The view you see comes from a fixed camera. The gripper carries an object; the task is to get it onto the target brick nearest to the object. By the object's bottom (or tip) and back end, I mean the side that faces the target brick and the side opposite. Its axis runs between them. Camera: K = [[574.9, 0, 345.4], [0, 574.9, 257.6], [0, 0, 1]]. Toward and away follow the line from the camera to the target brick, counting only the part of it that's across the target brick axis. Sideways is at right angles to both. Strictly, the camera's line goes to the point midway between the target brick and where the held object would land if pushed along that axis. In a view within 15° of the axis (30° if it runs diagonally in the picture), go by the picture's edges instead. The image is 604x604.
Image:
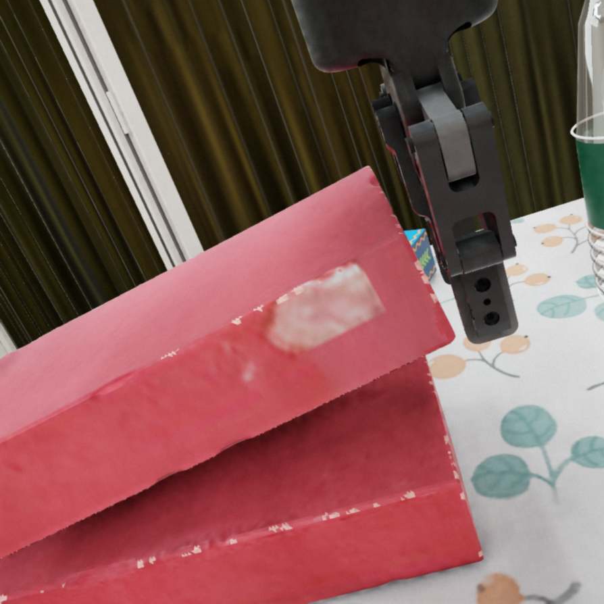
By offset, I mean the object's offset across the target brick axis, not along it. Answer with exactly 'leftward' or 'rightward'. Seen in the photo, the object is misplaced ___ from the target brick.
rightward

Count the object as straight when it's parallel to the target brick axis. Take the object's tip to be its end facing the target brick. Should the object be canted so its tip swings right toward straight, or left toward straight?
Left

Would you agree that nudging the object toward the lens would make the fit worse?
Yes

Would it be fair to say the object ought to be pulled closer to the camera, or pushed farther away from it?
pushed

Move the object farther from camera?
Yes

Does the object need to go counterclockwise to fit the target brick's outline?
No
